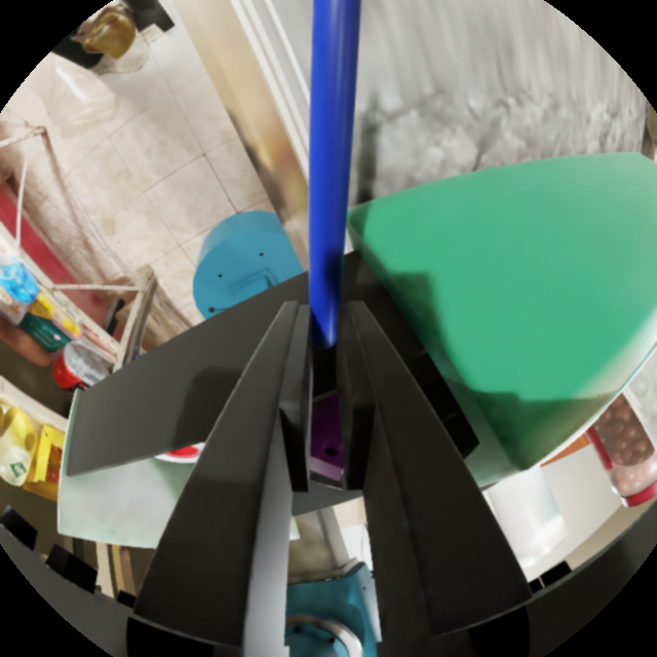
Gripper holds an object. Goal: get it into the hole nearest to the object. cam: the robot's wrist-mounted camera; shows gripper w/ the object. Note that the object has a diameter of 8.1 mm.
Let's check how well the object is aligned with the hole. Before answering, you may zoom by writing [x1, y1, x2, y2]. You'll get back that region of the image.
[200, 260, 450, 510]
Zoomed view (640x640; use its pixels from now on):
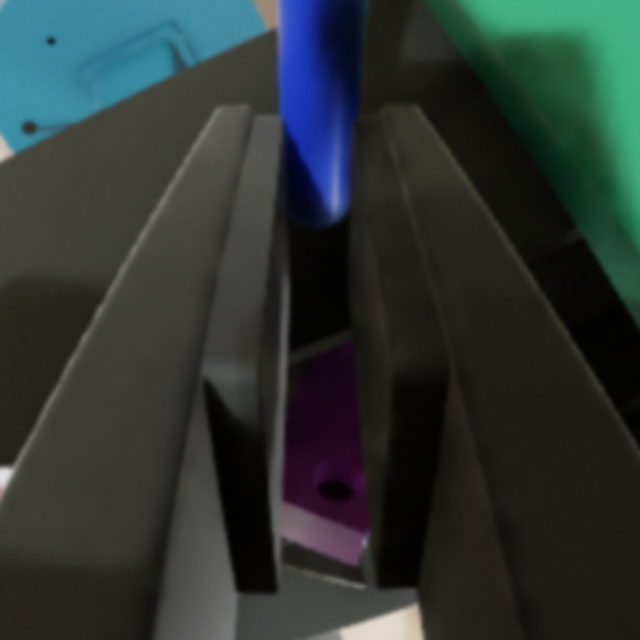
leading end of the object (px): (315, 211)
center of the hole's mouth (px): (337, 478)
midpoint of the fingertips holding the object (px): (318, 208)
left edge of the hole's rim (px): (313, 476)
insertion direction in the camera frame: [-0.04, 0.69, 0.72]
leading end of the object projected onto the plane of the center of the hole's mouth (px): (307, 467)
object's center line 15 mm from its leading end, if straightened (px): (319, 115)
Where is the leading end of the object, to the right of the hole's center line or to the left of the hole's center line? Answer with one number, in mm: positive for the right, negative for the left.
-7
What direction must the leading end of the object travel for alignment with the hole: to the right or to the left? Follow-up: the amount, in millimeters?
7 mm right
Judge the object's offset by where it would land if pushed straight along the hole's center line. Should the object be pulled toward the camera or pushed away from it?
pulled
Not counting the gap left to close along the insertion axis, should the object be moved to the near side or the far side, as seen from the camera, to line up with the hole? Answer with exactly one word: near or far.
near
